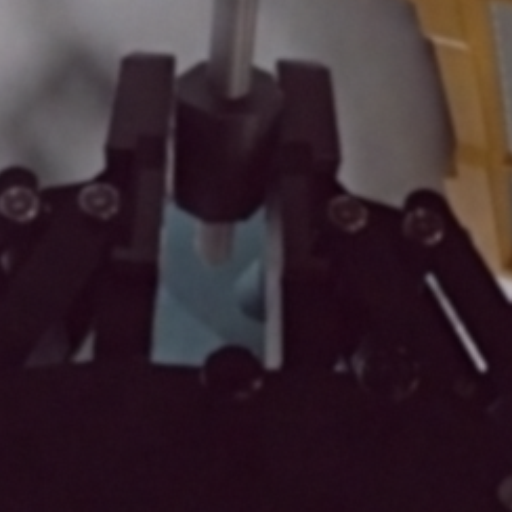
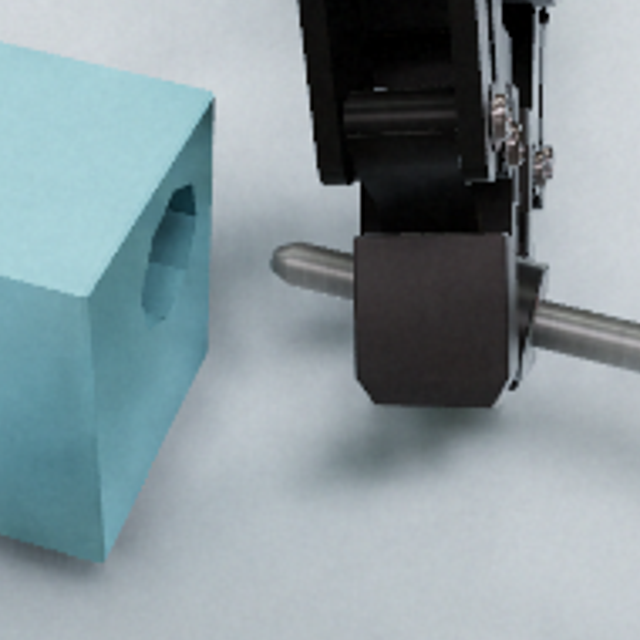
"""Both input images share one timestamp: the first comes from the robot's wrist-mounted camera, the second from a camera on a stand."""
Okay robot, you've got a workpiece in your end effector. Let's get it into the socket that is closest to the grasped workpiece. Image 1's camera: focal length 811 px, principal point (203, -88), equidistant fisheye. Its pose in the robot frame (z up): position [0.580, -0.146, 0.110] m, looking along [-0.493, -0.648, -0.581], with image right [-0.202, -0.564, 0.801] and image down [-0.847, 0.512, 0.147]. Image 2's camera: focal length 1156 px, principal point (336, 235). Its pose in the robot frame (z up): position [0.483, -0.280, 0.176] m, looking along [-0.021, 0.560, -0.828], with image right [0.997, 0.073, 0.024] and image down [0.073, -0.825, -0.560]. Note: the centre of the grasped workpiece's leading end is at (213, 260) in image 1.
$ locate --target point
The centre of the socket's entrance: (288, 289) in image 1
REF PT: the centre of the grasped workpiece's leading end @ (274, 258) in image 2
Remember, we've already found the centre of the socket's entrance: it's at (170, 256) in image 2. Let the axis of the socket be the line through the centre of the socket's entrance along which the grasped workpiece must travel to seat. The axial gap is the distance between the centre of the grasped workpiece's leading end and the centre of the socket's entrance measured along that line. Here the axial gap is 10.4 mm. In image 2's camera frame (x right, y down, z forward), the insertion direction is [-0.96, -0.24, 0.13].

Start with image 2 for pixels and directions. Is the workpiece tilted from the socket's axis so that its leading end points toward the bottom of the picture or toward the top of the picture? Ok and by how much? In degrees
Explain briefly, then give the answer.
Leading end at (274, 258)
30 mm back along its center line: (496, 313)
If it were straight, that would be at (498, 314)
The difference has a component of 1.1 px toward the top of the picture
At about 7.92 px/mm, that's 1.1 / 7.92 = 0.1 mm
Its rear end leans asin(0.1 / 30) = 0° that way
Answer: 0 degrees
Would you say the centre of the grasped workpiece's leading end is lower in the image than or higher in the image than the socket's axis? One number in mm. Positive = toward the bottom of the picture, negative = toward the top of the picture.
-2.9
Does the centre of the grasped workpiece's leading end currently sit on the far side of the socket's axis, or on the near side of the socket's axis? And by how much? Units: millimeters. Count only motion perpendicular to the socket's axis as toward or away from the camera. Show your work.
Image 2: leading end at (274, 258), socket at (170, 256)
Image 1: leading end at (213, 260), socket at (288, 289)
Let g be the gap along the axis, d the offset away from image 2's camera, and s the offset downward in image 2
s ≈ -2.9 mm
In image 2 it looks 13.2 mm out along the axis: 0.96 g + 0.27 d = 13.2
In image 1 it looks -11.9 mm across the axis (right is positive): -1.0 d + 0.04 s = -11.9
Solving: g = 10.4 mm, d = 11.8 mm
Answer: 11.8 mm to the far side
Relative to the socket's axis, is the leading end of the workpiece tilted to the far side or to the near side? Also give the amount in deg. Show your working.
If it were straight, the workpiece would be seen about 80° from end-on
It's seen about 72° from end-on
Its rear end leans 80 - 72 = 8° to the near side, so its leading end points to the far side
Answer: 8 degrees to the far side
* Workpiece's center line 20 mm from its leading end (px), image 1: (221, 168)
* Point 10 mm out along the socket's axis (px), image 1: (286, 249)
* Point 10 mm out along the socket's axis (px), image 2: (248, 275)
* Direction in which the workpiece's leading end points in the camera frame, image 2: [-0.94, -0.22, 0.27]
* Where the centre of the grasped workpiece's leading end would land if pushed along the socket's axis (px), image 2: (199, 239)
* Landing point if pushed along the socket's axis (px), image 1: (218, 301)
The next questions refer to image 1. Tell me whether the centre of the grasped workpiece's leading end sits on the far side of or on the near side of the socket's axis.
Near side
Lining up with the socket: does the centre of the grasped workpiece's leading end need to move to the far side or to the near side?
Far side
